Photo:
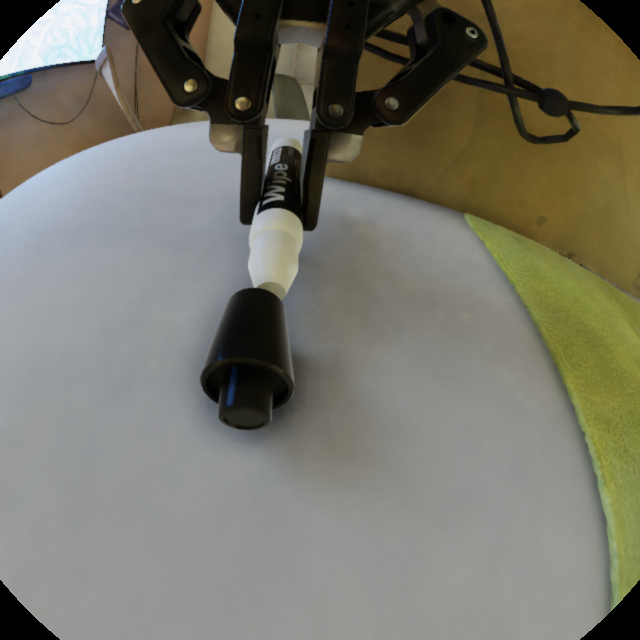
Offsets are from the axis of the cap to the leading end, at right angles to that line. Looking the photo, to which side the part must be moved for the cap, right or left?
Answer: Left
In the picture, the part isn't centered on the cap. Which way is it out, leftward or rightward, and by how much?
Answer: Rightward, 3.3 mm
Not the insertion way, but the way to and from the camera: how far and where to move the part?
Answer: 3.0 mm farther from the camera
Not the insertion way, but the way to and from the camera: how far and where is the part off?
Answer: 3.0 mm too close to the camera
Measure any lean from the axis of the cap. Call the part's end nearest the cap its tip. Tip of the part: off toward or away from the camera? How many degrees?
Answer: Away, 10°
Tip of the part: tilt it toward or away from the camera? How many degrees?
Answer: Toward, 10°
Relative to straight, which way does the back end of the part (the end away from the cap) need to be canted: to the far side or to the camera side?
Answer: Far side
